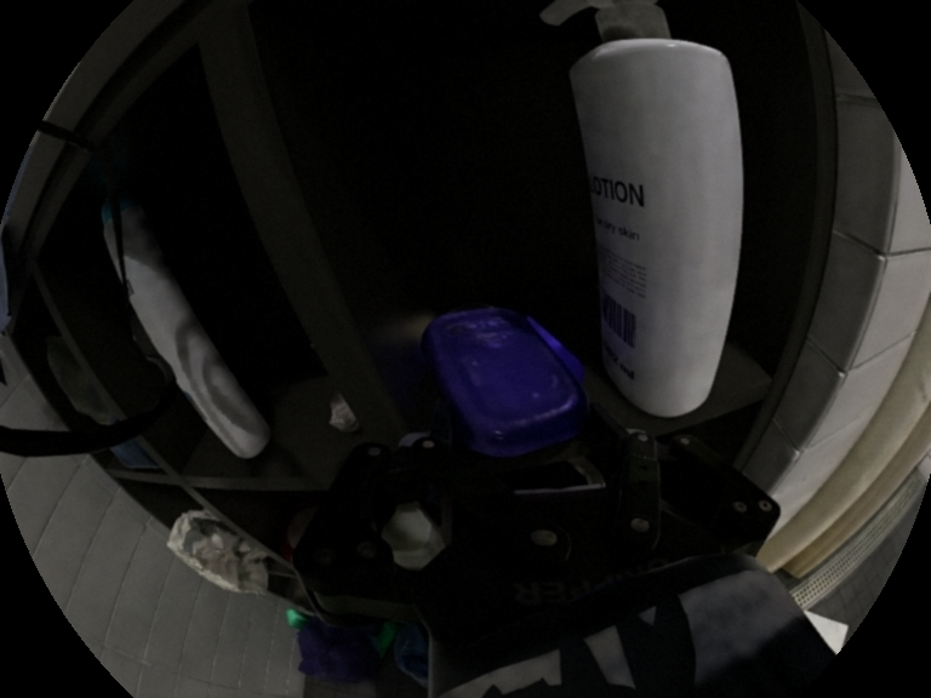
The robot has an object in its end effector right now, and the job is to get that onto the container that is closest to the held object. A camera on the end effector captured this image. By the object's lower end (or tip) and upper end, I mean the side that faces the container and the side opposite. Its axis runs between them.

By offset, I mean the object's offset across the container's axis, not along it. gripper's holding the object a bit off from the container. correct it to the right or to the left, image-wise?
to the right

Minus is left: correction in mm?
6.2 mm

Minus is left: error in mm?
-6.2 mm

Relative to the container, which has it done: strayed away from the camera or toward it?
toward

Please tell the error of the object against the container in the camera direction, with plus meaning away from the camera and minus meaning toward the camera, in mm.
-31.8 mm

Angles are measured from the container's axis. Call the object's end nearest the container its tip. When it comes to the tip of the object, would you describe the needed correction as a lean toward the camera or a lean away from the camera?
Toward

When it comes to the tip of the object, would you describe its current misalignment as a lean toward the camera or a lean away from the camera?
Away

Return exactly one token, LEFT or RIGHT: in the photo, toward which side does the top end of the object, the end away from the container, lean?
RIGHT
